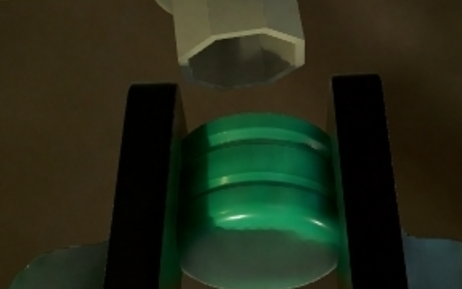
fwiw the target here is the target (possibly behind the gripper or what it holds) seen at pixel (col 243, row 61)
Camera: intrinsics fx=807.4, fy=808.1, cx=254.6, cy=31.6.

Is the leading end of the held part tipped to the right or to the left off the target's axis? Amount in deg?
Right, 6°
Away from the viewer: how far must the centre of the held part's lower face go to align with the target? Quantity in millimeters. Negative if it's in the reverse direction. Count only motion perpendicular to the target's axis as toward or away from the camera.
-9.4
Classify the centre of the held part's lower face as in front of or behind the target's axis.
Behind
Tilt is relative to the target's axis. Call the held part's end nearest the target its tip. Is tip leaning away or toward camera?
away
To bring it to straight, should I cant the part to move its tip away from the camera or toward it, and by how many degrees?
Tip toward the camera, 13°
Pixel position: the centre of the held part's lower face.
(256, 158)
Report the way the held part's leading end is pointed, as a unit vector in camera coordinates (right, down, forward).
[-0.02, -0.75, 0.66]
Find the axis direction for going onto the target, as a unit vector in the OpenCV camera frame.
[-0.14, -0.86, 0.48]
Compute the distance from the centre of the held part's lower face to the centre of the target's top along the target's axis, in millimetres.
12.3 mm
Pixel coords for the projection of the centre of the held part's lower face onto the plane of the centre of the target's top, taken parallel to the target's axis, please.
(245, 87)
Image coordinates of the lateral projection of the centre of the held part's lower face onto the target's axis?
(254, 136)
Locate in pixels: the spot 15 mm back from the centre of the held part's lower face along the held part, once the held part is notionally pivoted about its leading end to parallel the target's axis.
(270, 255)
